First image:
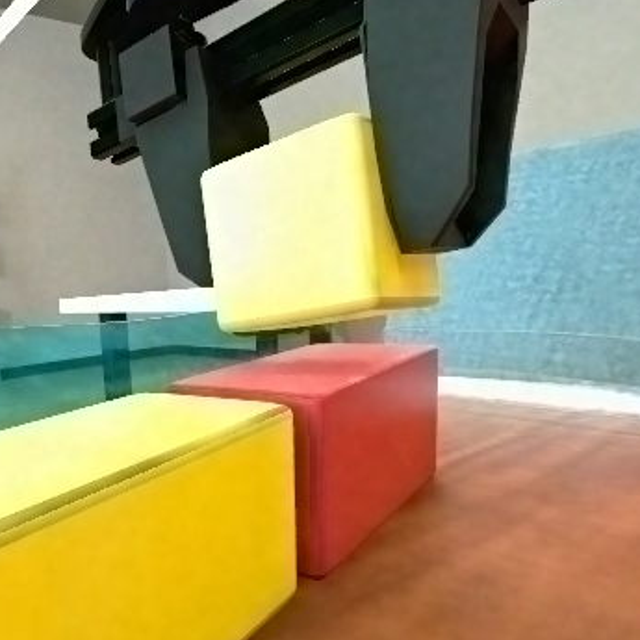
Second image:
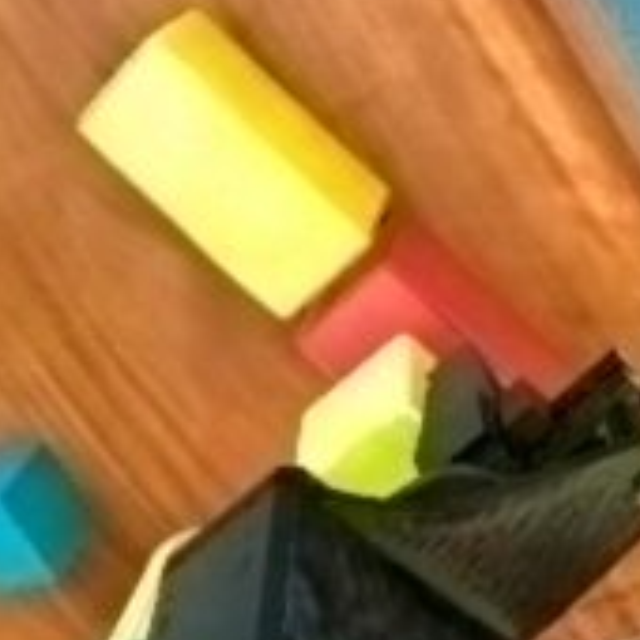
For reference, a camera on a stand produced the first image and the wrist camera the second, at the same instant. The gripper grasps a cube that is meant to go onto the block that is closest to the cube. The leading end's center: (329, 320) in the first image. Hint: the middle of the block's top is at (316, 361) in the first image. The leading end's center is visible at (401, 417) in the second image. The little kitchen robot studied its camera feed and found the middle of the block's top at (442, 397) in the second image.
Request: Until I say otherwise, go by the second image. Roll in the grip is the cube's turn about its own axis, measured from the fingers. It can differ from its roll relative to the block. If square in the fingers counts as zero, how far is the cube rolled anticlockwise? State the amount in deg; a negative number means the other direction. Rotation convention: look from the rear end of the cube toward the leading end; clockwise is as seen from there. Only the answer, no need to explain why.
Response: -1.3

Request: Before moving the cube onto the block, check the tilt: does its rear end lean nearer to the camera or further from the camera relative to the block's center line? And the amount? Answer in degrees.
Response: nearer, 4.1 degrees

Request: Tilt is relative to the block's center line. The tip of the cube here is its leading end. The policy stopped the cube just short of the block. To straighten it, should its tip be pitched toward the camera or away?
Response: Its tip should be pitched toward the camera.

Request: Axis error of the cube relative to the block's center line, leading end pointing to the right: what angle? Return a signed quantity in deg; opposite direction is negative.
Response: -7.1

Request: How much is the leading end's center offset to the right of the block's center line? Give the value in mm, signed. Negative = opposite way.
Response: -7

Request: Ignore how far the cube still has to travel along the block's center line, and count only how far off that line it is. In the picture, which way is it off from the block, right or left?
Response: left

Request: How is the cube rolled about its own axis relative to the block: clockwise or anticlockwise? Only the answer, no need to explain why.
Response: clockwise
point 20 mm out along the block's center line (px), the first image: (314, 257)
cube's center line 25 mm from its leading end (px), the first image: (314, 180)
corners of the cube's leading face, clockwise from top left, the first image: (214, 334), (378, 309), (445, 305), (296, 327)
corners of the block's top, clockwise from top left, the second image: (289, 343), (383, 258), (592, 446), (493, 517)
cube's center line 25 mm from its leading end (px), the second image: (401, 485)
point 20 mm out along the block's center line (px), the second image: (432, 451)
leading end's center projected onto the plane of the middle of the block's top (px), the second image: (406, 395)
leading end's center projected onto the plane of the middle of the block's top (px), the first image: (330, 367)
